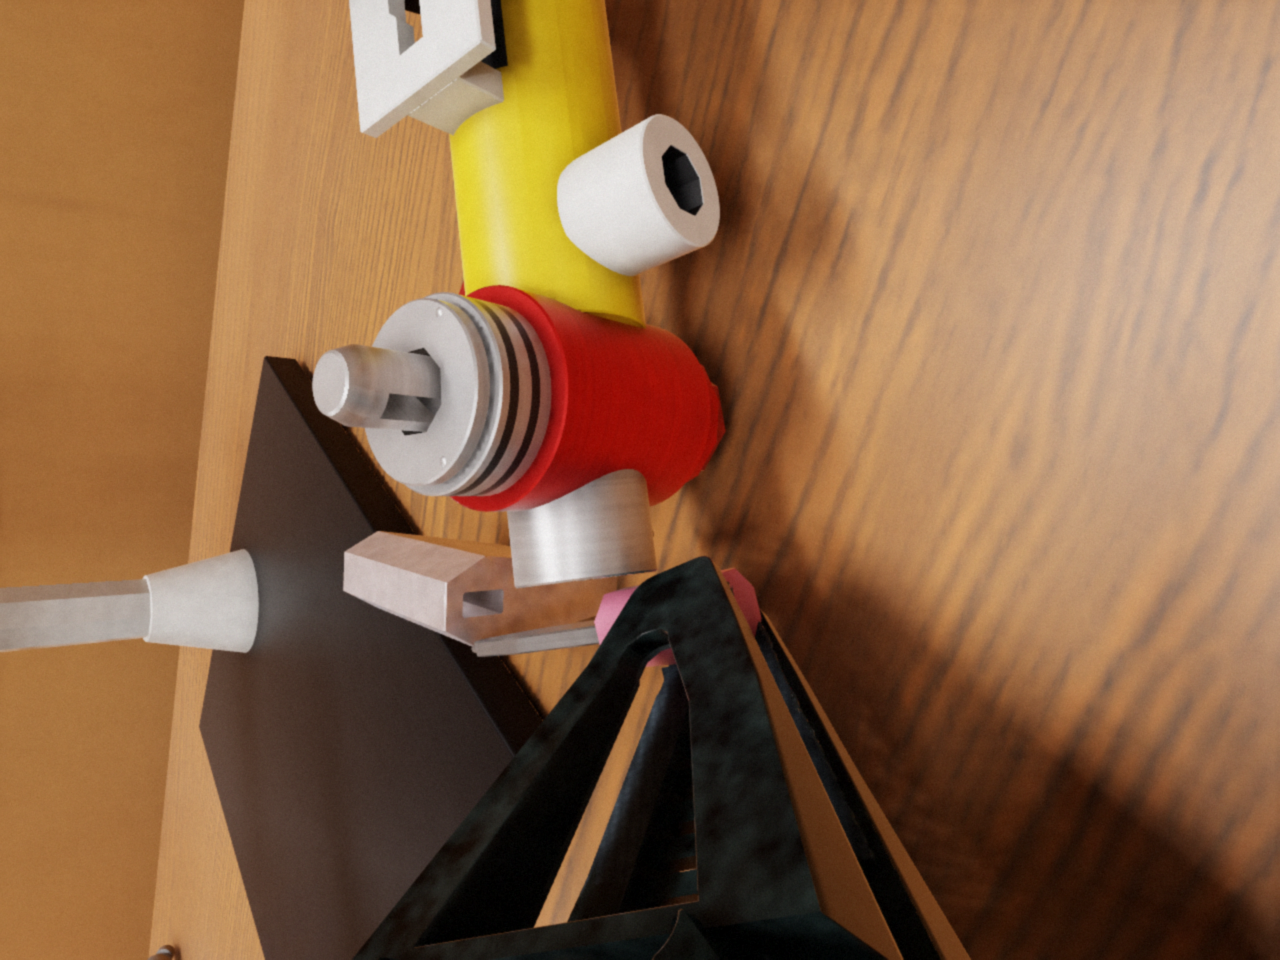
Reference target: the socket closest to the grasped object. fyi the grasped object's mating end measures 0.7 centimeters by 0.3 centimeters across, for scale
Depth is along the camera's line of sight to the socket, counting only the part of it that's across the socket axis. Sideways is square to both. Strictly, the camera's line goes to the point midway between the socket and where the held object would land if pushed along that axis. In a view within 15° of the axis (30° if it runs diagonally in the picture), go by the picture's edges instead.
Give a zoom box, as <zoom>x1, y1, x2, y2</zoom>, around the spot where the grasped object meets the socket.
<zoom>370, 510, 590, 730</zoom>
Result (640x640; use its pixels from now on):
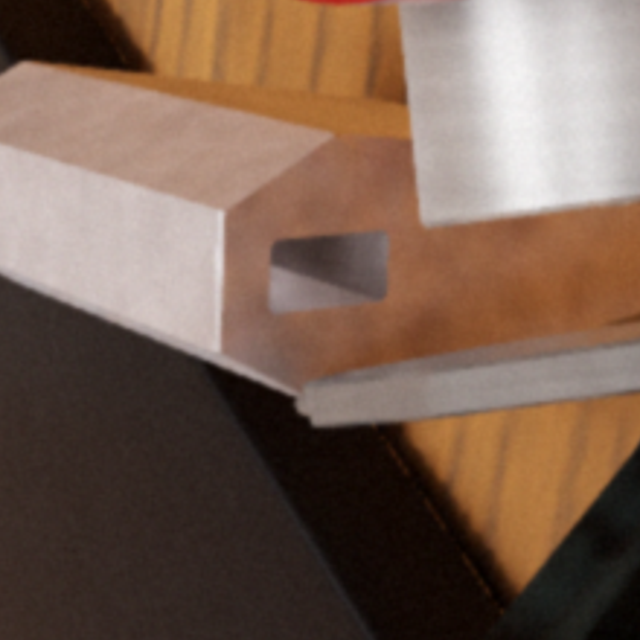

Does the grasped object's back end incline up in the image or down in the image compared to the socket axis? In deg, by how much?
17.6° up

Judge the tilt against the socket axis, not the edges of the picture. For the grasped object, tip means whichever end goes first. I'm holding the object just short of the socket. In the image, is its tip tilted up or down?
Down

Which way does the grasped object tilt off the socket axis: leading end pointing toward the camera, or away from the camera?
Toward

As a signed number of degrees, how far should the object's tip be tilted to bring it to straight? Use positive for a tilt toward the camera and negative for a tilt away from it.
-2.0°

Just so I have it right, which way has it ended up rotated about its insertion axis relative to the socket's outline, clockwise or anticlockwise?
Anticlockwise

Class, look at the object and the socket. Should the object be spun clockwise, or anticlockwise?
clockwise

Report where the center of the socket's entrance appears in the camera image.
(330, 271)

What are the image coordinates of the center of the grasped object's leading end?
(300, 404)

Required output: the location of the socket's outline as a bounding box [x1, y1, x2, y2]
[268, 229, 389, 314]

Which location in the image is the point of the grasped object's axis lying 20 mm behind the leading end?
(506, 375)

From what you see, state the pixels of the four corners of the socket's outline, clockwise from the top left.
(270, 240), (389, 229), (386, 301), (268, 314)

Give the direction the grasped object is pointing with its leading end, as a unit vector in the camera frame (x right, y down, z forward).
[-0.75, 0.22, 0.63]

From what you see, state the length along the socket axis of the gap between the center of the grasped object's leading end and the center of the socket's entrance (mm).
0

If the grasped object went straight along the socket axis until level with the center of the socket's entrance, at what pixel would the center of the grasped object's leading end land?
(299, 403)
